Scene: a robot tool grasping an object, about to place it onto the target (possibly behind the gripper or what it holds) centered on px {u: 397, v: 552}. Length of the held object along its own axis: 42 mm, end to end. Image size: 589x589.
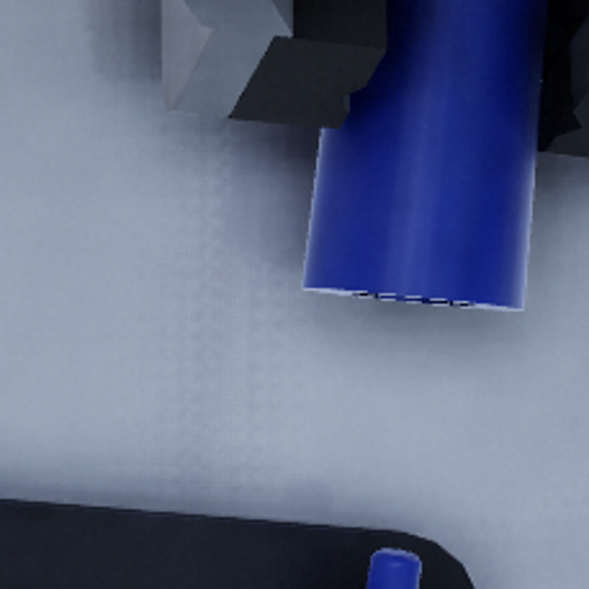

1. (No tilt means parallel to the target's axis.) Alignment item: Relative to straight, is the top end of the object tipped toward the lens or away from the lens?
The top end is tipped 8° away from the lens.
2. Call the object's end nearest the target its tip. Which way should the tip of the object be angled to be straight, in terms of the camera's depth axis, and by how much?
Away from the camera, 8°
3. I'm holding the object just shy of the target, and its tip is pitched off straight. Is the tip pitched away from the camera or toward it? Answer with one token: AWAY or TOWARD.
TOWARD
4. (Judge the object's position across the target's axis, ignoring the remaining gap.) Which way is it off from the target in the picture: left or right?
Left
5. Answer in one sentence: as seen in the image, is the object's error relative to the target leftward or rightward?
Its error is leftward.
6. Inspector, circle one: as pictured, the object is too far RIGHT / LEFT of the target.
Left
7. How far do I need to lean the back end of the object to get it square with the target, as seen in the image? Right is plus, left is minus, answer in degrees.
2°
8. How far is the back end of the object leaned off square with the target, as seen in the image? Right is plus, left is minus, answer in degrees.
-2°
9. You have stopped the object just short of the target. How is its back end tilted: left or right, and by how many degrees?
Left, 2°
